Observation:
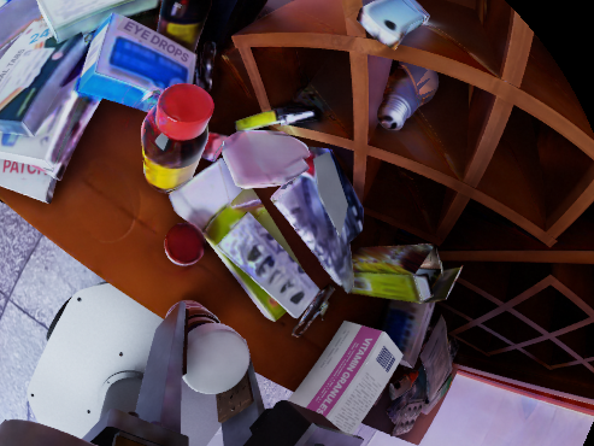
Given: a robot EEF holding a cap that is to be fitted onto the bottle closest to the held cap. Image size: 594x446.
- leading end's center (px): (210, 355)
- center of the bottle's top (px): (202, 345)
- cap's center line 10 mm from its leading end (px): (216, 363)
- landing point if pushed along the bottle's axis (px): (203, 345)

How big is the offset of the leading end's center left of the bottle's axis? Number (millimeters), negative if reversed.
0

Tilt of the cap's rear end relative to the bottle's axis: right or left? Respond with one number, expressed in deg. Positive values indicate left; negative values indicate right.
-4

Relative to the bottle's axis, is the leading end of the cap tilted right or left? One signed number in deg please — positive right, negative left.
-4

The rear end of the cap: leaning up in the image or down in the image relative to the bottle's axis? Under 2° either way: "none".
down

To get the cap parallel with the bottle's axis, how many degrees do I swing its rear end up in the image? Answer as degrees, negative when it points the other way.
6
